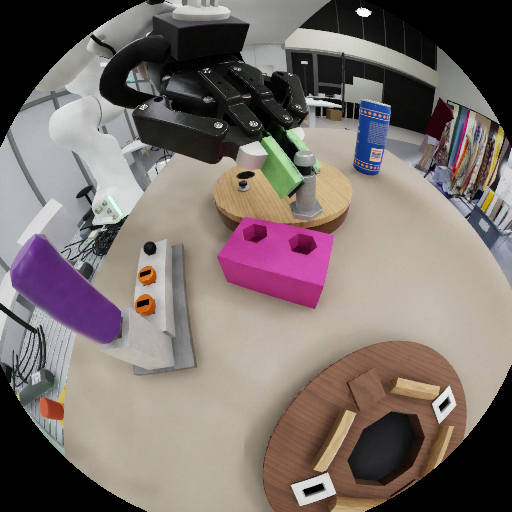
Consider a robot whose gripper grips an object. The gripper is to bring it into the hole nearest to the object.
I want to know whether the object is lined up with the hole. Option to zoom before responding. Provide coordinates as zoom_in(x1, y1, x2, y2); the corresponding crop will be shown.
zoom_in(190, 120, 370, 300)
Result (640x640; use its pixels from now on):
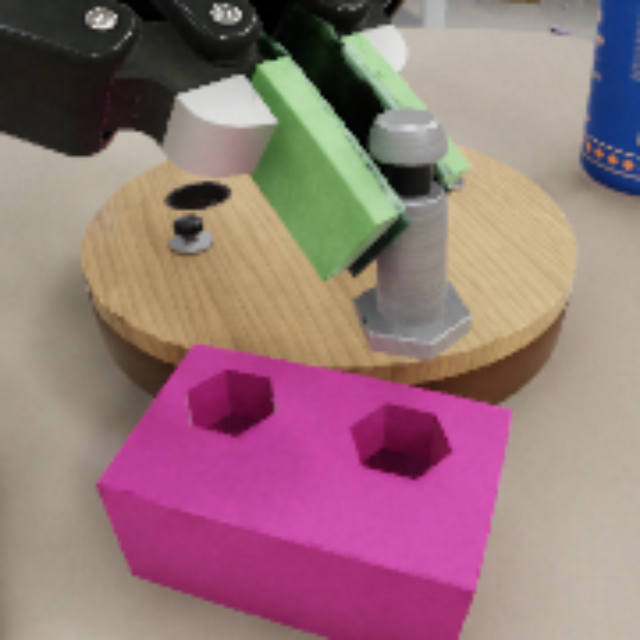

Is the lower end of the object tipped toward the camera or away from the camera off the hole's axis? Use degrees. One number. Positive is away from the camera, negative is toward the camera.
2

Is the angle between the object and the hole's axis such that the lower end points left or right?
right
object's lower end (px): [411, 326]
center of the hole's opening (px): [400, 439]
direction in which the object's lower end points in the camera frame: [0.17, 0.63, 0.76]
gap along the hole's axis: 0.030 m
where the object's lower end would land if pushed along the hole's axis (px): [401, 440]
